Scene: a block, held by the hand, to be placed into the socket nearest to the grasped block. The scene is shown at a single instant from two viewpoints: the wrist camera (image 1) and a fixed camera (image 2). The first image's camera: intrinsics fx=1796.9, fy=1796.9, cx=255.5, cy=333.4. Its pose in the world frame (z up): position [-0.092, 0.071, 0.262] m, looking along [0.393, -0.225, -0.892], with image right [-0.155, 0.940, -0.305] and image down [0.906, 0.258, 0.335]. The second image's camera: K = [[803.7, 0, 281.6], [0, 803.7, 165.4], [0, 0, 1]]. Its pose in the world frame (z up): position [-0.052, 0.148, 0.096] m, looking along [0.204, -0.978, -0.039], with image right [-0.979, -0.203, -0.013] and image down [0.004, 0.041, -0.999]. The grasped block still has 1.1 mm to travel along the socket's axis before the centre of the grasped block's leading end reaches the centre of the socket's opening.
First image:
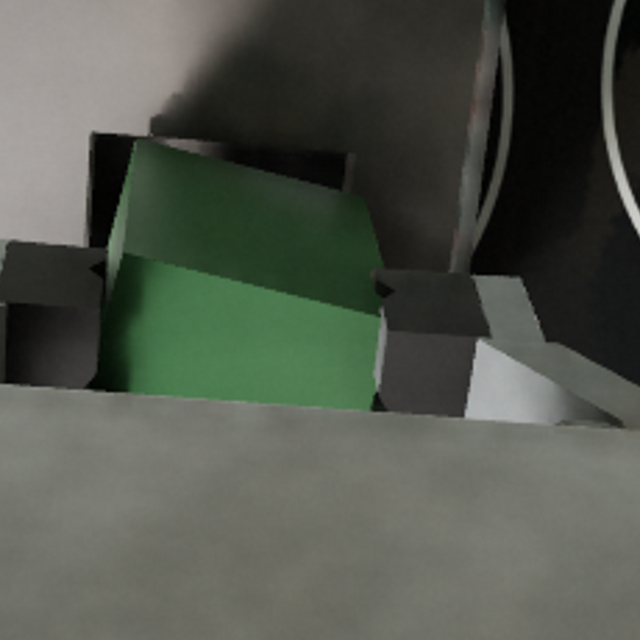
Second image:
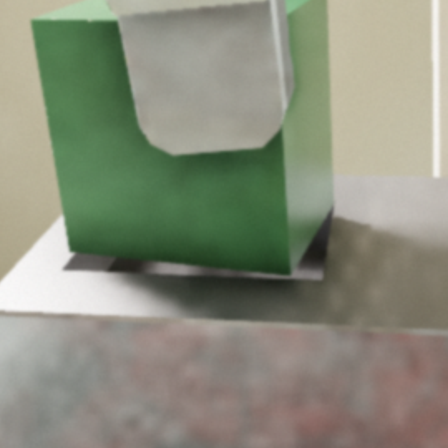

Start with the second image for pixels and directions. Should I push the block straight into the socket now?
Not yet. Turn the block 10° counterclockwise, as seen from its tail end. Then guide it straight in.
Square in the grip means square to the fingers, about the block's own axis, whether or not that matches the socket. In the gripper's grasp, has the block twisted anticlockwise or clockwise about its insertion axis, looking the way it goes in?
Clockwise
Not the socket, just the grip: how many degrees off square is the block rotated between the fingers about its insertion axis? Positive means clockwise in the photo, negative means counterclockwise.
10°
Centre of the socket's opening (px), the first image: (208, 313)
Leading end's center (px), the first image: (207, 318)
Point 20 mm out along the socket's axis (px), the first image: (206, 379)
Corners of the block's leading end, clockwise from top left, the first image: (136, 137), (364, 196), (273, 485), (58, 435)
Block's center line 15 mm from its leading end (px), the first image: (208, 370)
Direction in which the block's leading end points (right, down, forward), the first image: [-0.03, -0.38, 0.93]
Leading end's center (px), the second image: (207, 226)
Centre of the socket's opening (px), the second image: (209, 233)
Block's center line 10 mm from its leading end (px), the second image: (202, 171)
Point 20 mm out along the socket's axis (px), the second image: (201, 119)
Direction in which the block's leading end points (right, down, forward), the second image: [0.05, 0.93, 0.37]
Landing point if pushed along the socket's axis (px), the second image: (207, 232)
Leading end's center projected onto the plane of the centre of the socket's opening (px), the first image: (207, 315)
